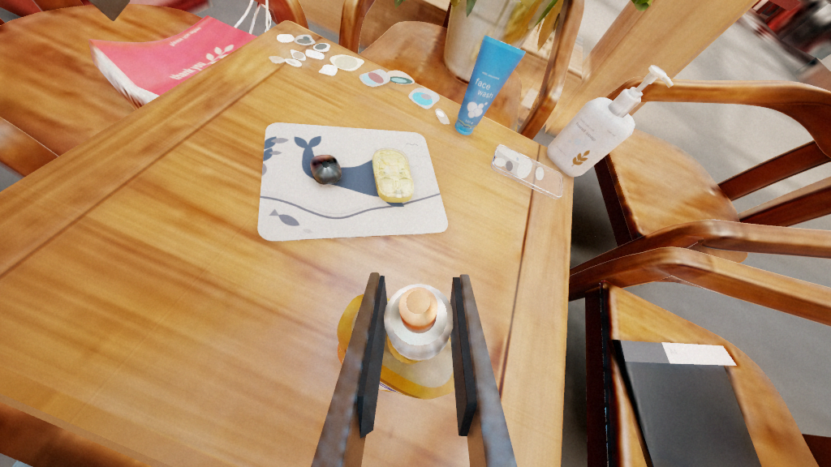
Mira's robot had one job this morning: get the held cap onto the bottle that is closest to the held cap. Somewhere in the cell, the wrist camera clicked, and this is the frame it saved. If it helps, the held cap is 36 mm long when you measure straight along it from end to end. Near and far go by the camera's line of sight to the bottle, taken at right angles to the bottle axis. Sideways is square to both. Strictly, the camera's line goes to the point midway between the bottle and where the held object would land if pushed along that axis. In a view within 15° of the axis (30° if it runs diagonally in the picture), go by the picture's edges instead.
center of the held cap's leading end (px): [419, 326]
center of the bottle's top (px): [416, 334]
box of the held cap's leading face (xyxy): [388, 296, 450, 360]
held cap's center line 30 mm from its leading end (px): [418, 307]
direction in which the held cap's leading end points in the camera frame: [0.02, 0.55, 0.83]
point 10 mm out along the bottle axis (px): [421, 331]
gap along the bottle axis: 5.4 mm
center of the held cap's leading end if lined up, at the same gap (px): [419, 333]
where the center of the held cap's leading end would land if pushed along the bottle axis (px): [416, 328]
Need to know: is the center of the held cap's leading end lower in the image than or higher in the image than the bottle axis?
higher
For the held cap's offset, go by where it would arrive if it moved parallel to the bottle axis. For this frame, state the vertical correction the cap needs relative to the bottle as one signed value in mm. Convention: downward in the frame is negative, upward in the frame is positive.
-2.6 mm
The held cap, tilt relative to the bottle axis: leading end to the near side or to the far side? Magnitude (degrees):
far side, 11 degrees
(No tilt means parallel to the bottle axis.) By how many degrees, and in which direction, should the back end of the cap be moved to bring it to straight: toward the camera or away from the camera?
11°, away from the camera
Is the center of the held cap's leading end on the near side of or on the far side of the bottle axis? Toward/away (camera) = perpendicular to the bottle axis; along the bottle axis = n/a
far side
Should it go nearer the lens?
Yes
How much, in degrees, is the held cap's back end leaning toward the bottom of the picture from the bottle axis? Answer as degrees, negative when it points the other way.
-12
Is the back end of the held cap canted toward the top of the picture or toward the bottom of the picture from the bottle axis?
up
